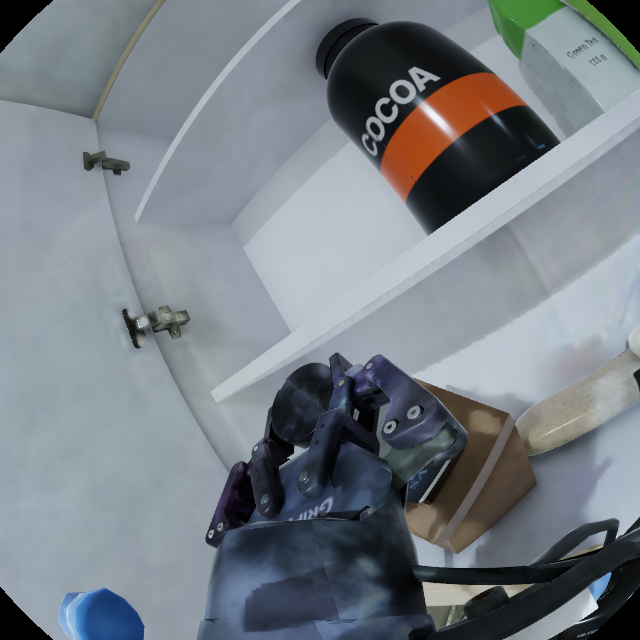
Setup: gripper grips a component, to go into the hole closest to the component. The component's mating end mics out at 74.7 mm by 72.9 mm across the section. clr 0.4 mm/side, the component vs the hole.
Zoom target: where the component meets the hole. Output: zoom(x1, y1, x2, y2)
zoom(220, 300, 520, 600)
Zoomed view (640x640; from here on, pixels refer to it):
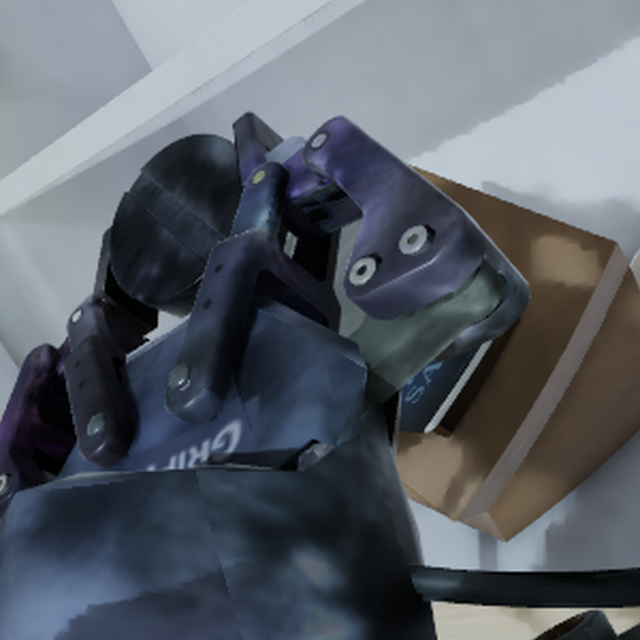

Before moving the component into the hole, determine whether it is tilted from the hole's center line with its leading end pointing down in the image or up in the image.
down

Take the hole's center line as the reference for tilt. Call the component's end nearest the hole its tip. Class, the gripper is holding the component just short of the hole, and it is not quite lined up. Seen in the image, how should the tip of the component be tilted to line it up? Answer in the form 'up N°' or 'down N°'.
up 3°

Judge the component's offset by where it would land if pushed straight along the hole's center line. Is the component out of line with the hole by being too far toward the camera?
No

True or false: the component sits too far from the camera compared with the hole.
True

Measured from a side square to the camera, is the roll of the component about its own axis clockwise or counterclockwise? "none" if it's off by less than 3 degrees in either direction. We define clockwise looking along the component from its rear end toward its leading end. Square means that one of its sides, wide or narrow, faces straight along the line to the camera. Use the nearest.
clockwise

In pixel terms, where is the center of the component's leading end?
[416, 336]

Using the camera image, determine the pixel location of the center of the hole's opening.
[428, 340]

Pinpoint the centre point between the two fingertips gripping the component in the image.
[194, 186]

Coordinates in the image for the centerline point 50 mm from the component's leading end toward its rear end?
[369, 313]

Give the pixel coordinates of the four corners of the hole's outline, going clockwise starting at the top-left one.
[409, 247], [528, 304], [447, 441], [338, 366]

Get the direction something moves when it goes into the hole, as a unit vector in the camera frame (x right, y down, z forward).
[0.67, 0.51, 0.54]

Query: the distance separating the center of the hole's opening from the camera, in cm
31.6 cm

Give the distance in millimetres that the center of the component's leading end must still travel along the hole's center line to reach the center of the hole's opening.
5.8 mm

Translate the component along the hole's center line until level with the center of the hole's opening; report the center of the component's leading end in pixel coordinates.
[421, 338]
